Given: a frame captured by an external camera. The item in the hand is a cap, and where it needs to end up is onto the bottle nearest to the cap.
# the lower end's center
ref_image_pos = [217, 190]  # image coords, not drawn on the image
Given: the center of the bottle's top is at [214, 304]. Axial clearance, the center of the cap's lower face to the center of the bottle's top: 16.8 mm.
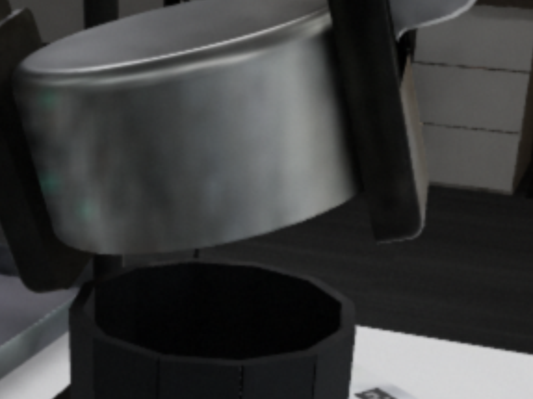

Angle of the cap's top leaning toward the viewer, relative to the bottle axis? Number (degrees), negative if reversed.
1.1
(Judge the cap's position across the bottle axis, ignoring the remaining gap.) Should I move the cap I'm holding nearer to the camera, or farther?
I should move it nearer.
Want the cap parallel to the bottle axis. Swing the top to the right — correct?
Yes
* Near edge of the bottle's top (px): [212, 364]
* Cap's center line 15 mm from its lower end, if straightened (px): [221, 86]
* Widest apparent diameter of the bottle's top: 286 px
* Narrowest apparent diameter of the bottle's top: 105 px
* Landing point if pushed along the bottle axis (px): [214, 295]
